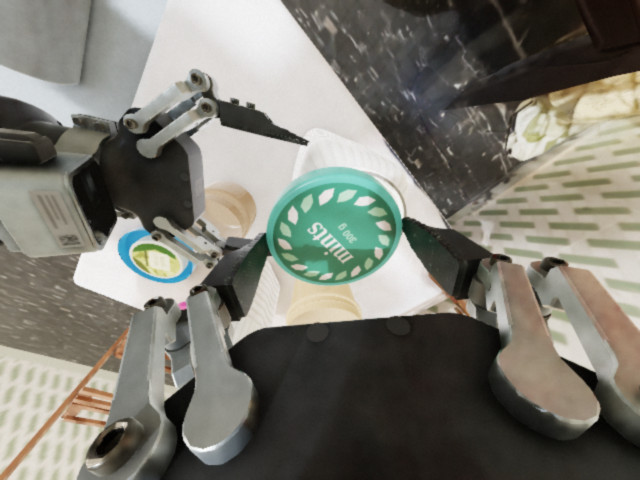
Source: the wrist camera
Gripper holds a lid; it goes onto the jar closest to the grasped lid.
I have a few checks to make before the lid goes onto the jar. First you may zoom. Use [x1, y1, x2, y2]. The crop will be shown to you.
[180, 60, 480, 360]
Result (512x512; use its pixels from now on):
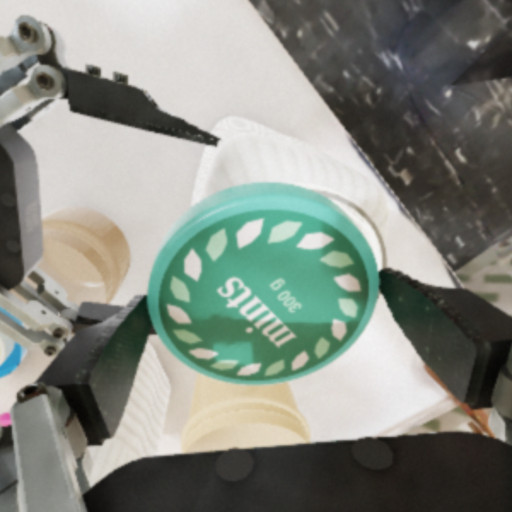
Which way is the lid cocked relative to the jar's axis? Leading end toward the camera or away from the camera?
Toward
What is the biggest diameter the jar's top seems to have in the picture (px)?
189
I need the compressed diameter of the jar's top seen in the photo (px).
160
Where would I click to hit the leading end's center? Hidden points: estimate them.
(260, 292)
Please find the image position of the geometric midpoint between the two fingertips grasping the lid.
(260, 285)
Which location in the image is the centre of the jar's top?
(294, 285)
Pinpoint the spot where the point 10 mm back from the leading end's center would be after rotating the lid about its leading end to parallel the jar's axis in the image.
(263, 305)
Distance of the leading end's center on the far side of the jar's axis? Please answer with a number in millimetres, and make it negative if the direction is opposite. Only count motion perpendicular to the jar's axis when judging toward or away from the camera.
-11.4
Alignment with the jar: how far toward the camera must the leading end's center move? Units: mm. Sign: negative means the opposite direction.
-11.4
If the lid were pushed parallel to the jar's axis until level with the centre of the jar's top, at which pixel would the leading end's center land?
(256, 274)
